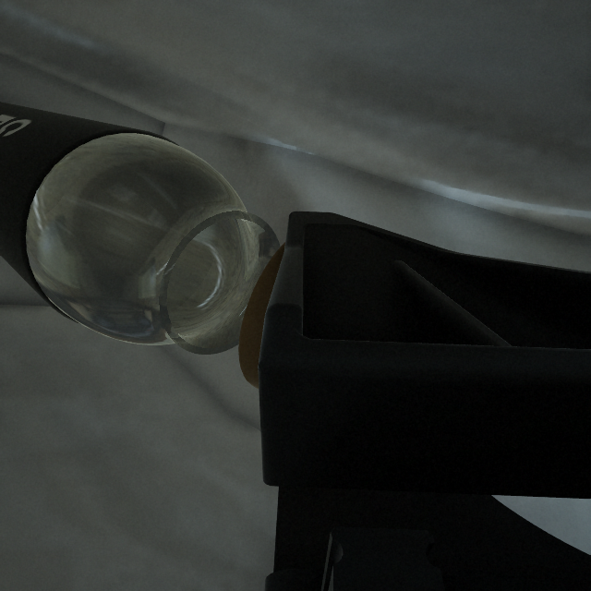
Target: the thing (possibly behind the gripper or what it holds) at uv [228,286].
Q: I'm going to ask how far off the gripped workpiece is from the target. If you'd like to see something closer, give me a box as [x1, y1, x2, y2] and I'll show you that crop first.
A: [140, 110, 480, 450]
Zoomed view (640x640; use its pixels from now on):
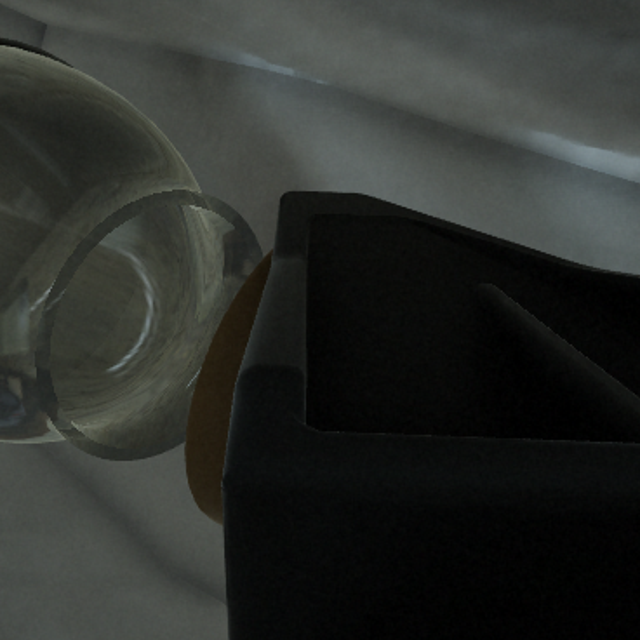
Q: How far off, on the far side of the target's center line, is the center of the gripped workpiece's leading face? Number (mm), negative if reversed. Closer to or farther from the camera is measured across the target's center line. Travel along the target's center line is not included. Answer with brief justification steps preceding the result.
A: Leading end at (288, 370), target at (166, 331)
Gap along the axis ≈ 8.7 mm
Pushed straight on, it lands at (250, 351)
Its miss has a component of 83.4 px to the far side
Scale that way ≈ 4.49 px/mm
Offset = 83.4 / 4.49 = 18.6 mm
Final answer: +18.6
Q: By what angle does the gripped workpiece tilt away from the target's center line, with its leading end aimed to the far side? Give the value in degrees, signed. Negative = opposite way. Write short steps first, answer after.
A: Leading end at (288, 370)
10 mm back along its center line: (342, 395)
If it were straight, that would be at (335, 395)
The difference has a component of 7.5 px to the far side
At about 3.69 px/mm, that's 7.5 / 3.69 = 2.0 mm
Its back end leans asin(2.0 / 10) = 12° that way, so its leading end points to the near side
Final answer: -12
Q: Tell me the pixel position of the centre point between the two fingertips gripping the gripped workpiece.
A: (319, 340)
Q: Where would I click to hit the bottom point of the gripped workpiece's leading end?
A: (218, 520)
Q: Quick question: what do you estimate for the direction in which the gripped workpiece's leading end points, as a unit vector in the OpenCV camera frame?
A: [-0.82, -0.36, 0.44]
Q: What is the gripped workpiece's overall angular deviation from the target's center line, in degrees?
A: 12°
